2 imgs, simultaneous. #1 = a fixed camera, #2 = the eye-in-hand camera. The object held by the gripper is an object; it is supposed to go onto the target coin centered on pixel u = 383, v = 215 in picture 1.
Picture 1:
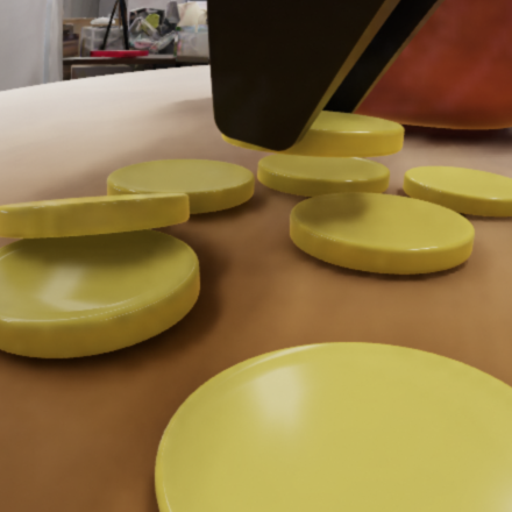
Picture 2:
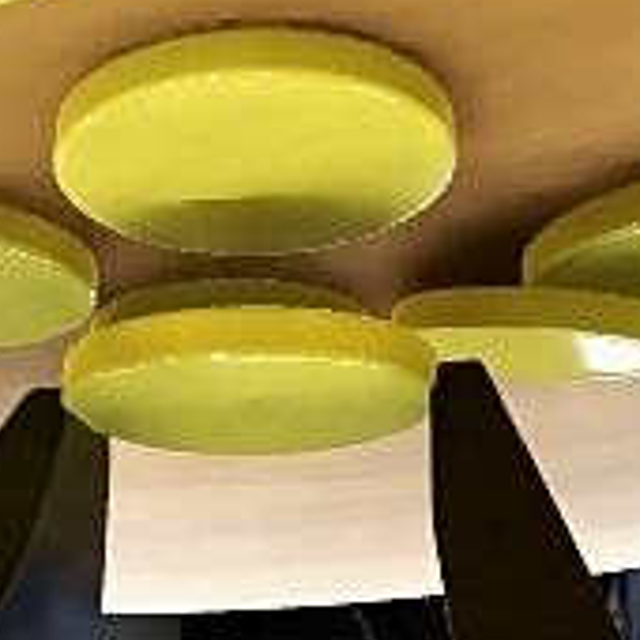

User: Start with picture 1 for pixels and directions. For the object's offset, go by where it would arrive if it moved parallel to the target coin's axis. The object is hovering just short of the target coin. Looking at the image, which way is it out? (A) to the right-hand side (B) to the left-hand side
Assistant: B
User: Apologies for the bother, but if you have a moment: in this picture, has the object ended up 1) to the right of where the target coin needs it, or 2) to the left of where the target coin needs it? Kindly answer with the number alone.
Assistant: 2
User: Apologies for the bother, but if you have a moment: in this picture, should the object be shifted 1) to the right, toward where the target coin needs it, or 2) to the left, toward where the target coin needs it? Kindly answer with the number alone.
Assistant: 1
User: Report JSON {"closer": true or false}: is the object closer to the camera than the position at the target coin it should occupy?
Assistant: {"closer": false}
